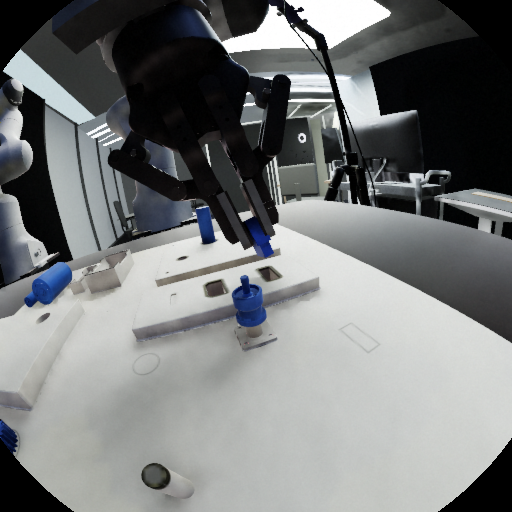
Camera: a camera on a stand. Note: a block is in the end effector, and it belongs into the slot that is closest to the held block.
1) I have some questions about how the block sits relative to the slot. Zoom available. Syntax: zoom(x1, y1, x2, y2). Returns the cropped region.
zoom(210, 200, 310, 300)
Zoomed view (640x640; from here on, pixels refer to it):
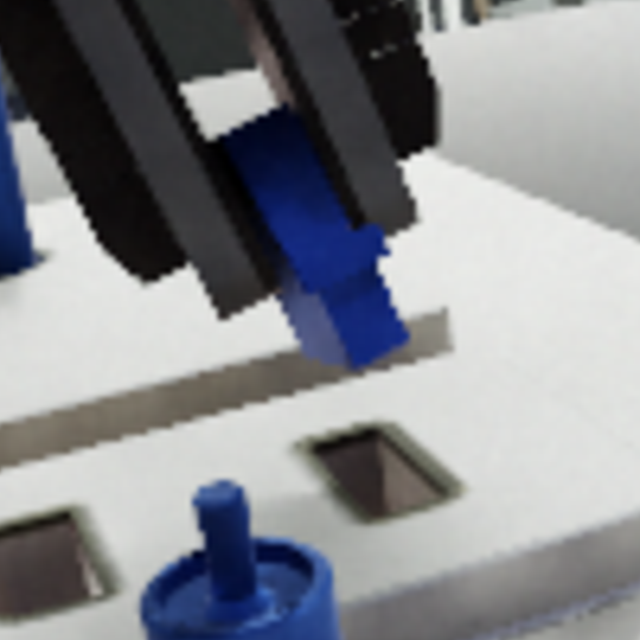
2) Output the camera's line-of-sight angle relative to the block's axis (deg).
79°
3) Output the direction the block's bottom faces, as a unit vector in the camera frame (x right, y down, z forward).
[0.43, 0.89, 0.17]
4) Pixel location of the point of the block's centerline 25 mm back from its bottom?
x=250, y=127
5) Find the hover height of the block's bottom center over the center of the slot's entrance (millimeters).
13.3 mm
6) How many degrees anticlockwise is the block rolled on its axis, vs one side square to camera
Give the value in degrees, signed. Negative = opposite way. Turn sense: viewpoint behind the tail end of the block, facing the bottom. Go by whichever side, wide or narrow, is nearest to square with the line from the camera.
14
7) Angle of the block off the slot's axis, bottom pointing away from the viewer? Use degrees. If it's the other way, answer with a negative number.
-9
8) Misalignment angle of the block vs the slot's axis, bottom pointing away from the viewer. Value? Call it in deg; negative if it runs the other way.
-9
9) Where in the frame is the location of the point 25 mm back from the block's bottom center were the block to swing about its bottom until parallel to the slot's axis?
x=321, y=110
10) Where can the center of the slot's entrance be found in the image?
x=373, y=468
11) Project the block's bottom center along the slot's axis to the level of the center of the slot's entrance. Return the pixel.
x=373, y=467
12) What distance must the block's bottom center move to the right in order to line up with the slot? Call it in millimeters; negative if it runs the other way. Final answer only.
0.0
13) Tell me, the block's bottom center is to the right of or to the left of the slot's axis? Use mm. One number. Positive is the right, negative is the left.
0.0
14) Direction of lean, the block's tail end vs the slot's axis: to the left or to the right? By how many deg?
left, 17°
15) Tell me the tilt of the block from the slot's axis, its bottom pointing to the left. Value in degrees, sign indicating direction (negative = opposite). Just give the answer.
-17
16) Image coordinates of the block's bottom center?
x=356, y=350
